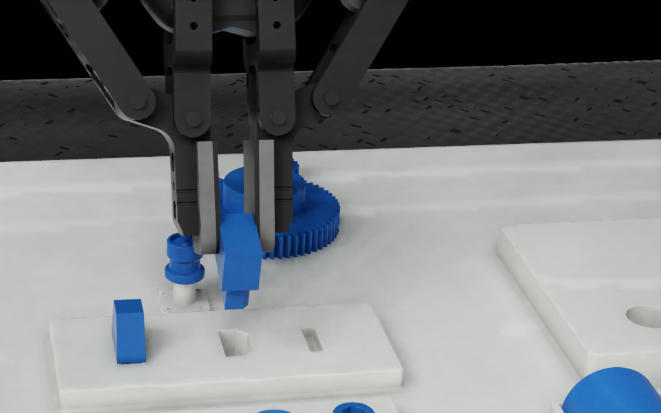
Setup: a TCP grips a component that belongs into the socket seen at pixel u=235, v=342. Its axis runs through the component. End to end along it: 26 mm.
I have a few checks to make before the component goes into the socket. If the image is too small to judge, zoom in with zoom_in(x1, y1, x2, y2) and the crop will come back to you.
zoom_in(90, 143, 360, 413)
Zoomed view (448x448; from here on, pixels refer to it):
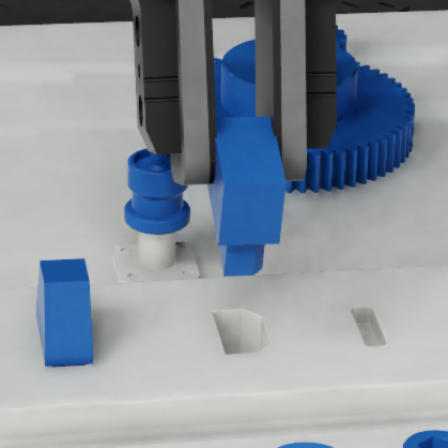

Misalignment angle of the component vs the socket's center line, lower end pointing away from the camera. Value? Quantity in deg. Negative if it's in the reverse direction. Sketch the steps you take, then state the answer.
Lower end at (238, 248)
20 mm back along its center line: (246, 172)
If it were straight, that would be at (241, 160)
The difference has a component of 9.8 px closer to the camera
At about 2.2 px/mm, that's 9.8 / 2.2 = 4.5 mm
Its top leans asin(4.5 / 20) = 13° that way, so its lower end points farther from the camera
Answer: +13

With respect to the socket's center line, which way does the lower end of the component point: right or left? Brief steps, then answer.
Lower end at (238, 248)
20 mm back along its center line: (246, 172)
If it were straight, that would be at (241, 160)
The difference has a component of 5.0 px right
At about 5.01 px/mm, that's 5.0 / 5.01 = 1.0 mm
Its top leans asin(1.0 / 20) = 3° that way, so its lower end points left
Answer: left

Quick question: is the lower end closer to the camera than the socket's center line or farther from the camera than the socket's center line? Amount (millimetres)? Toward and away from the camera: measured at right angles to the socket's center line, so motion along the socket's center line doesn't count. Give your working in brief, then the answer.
Lower end at (238, 248), socket at (241, 331)
Gap along the axis ≈ 24.7 mm
Pushed straight in, it lands at (235, 354)
Its miss has a component of 23.9 px closer to the camera
Scale that way ≈ 2.38 px/mm
Offset = 23.9 / 2.38 = 10.0 mm
Answer: 10.0 mm closer

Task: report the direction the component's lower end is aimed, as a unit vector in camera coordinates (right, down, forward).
[-0.11, 0.79, 0.60]

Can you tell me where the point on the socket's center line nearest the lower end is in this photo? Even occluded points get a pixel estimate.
(245, 226)
